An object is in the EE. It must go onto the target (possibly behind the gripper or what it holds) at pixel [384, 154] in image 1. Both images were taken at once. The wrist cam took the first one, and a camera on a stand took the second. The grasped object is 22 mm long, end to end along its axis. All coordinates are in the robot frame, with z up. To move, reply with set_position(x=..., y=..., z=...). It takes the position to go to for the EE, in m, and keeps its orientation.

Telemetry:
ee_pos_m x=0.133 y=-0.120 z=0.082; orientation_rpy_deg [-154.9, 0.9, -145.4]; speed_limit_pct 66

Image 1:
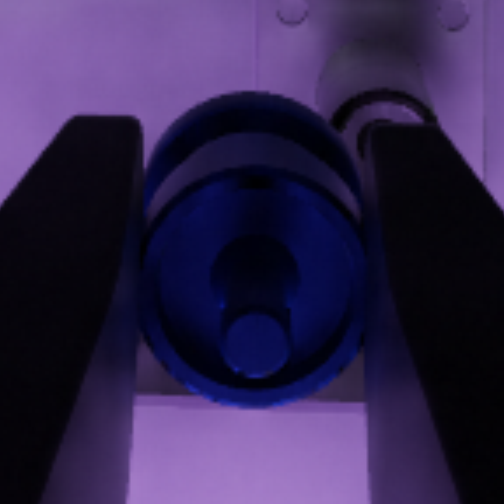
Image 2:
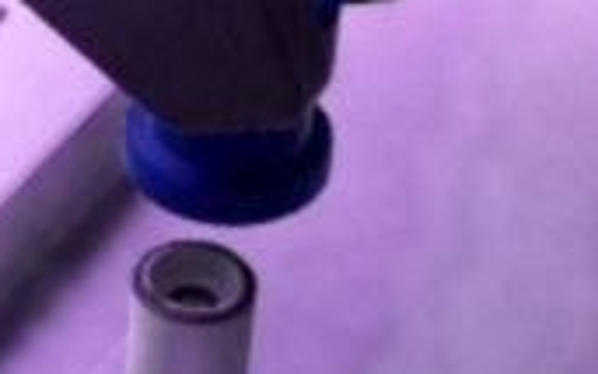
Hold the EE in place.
set_position(x=0.133, y=-0.120, z=0.082)
